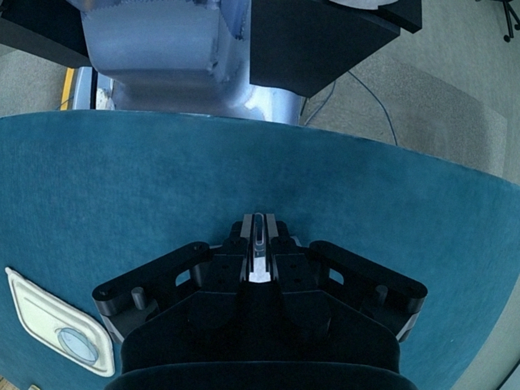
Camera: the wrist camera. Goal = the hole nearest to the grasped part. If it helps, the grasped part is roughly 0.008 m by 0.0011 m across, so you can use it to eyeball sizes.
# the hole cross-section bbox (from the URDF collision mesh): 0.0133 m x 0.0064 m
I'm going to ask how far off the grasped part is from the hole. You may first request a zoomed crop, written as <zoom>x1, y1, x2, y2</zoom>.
<zoom>210, 170, 310, 270</zoom>
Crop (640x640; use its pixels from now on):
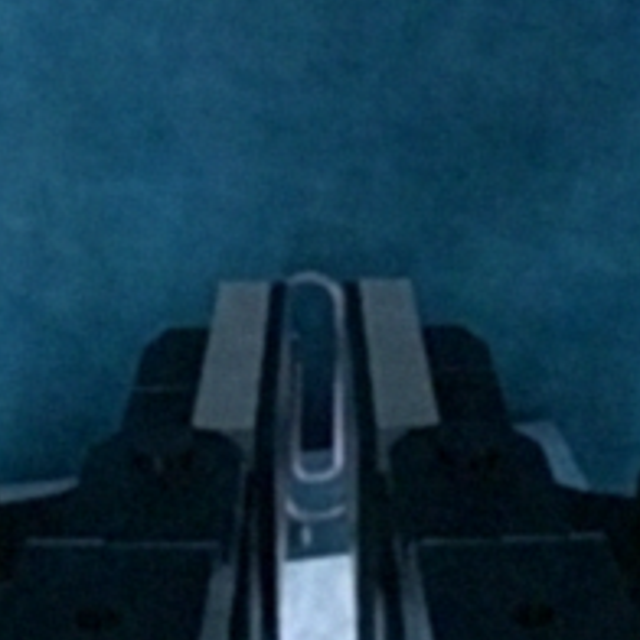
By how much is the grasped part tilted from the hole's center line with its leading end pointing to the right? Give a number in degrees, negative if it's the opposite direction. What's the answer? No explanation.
-6
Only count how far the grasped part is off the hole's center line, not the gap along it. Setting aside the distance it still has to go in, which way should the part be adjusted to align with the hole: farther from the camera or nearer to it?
Farther
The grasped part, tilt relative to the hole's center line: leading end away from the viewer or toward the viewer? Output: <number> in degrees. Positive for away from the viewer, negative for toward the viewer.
-1
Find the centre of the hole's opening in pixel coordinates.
(249, 541)
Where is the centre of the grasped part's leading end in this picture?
(317, 522)
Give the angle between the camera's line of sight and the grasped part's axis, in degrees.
66°
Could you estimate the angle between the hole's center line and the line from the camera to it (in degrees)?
65°
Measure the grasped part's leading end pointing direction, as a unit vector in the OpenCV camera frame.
[0.01, 0.98, 0.18]
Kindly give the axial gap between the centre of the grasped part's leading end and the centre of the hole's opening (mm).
2.3 mm
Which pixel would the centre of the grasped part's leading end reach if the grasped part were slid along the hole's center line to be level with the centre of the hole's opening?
(320, 541)
